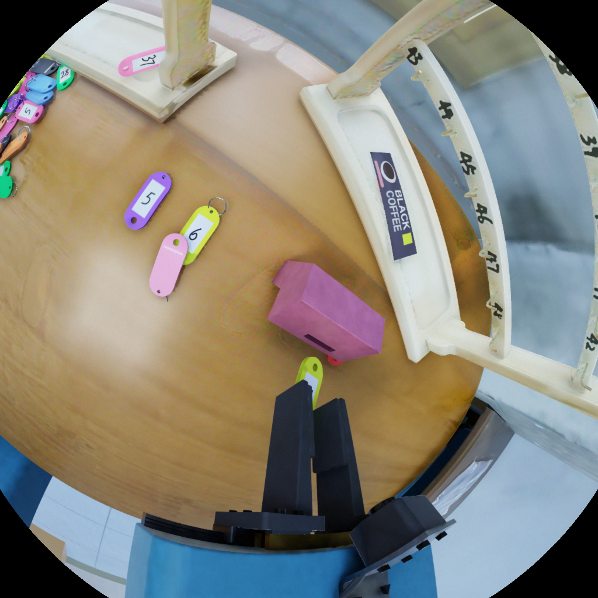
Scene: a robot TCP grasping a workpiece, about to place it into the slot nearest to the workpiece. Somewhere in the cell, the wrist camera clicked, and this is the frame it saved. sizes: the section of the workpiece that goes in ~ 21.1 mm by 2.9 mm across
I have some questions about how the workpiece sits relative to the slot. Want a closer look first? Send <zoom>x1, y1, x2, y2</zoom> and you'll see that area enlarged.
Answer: <zoom>270, 320, 370, 420</zoom>
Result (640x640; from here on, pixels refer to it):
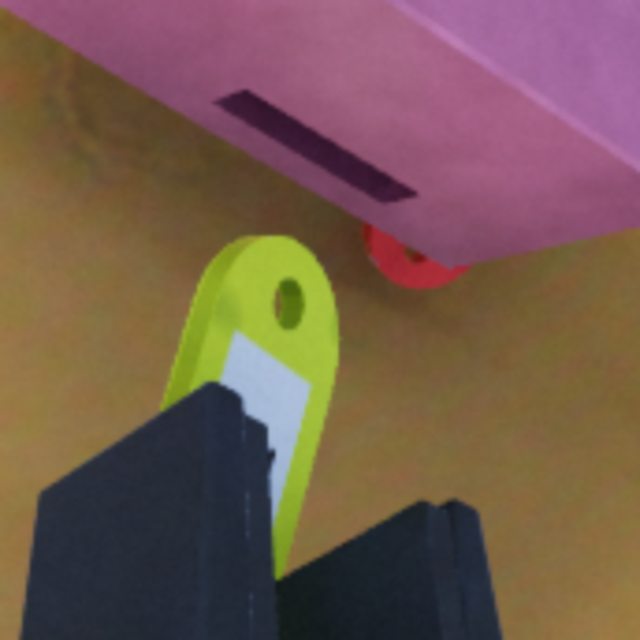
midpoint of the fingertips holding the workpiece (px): (262, 510)

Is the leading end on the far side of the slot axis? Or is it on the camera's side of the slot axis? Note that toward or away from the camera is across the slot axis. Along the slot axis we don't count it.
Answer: far side
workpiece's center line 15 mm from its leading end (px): (255, 382)

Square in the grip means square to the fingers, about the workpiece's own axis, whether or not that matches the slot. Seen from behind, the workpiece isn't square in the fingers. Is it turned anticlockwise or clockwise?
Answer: clockwise

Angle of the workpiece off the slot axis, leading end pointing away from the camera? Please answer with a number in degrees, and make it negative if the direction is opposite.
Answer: 1
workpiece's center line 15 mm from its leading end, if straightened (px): (253, 383)
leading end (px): (293, 247)

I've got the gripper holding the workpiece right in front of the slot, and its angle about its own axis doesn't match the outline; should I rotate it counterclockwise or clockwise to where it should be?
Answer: Rotate it 17° counterclockwise.
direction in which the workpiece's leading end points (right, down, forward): [0.27, -0.78, 0.57]
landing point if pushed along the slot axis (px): (317, 161)
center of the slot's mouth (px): (318, 149)
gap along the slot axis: 9.9 mm
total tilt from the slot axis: 1°
